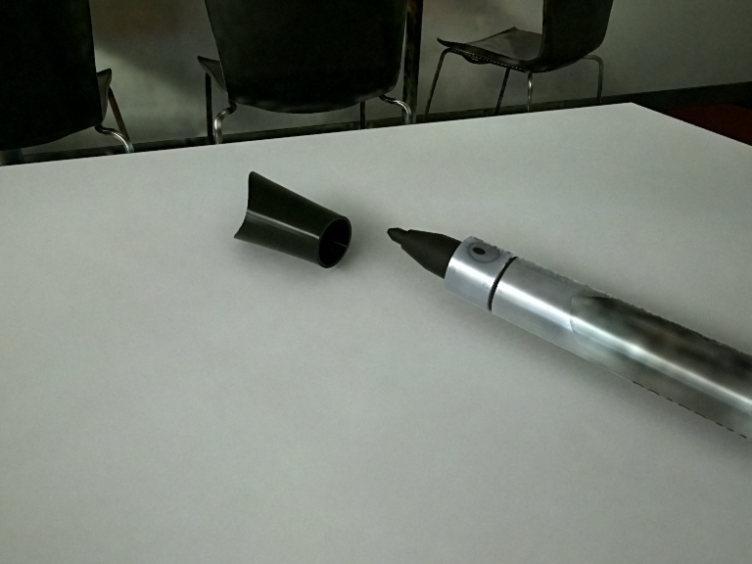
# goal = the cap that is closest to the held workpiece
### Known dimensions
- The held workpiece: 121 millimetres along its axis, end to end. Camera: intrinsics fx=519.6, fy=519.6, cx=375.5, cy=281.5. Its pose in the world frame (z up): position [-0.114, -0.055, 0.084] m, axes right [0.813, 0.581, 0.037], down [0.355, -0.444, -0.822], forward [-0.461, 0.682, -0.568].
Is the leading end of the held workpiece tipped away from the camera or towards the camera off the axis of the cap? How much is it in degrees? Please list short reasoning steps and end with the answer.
Leading end at (387, 230)
50 mm back along its center line: (557, 308)
If it were straight, that would be at (562, 299)
The difference has a component of 0.9 px towards the camera
At about 0.64 px/mm, that's 0.9 / 0.64 = 1.4 mm
Its tail end leans asin(1.4 / 50) = 2° that way, so its leading end points away from the camera
So: away, 2 degrees
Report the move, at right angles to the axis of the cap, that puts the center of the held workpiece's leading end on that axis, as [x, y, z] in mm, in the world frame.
[-0.1, -9.4, -4.0]
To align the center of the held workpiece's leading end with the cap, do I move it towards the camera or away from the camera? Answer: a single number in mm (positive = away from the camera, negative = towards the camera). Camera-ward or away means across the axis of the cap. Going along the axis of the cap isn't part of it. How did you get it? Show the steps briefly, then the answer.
Leading end at (387, 230), cap at (334, 242)
Gap along the axis ≈ 11.4 mm
Pushed straight in, it lands at (355, 217)
Its miss has a component of 10.0 px away from the camera
Scale that way ≈ 1.88 px/mm
Offset = 10.0 / 1.88 = 5.3 mm
So: -5.3
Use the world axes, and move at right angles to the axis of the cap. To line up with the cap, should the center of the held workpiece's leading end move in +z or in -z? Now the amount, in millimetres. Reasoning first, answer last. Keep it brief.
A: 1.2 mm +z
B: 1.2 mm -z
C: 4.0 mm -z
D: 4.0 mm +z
Move down in the image ≈ 8.7 mm, along [-0.01, -0.58, -0.81]
Move away from the camera ≈ -5.3 mm, along [-0.01, 0.81, -0.58]
z: 8.7 × -0.81 + -5.3 × -0.58 = -4.0 mm
So: C
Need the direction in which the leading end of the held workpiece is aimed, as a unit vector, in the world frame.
[-1.00, 0.05, 0.04]
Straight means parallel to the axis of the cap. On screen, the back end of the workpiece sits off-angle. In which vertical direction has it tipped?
Down
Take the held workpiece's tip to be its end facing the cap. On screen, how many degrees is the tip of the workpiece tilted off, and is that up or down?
3°, up
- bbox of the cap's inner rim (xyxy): [318, 219, 349, 264]
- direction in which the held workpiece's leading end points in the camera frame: [-0.78, -0.41, 0.47]
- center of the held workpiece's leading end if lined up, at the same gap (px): (367, 256)
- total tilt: 3 degrees
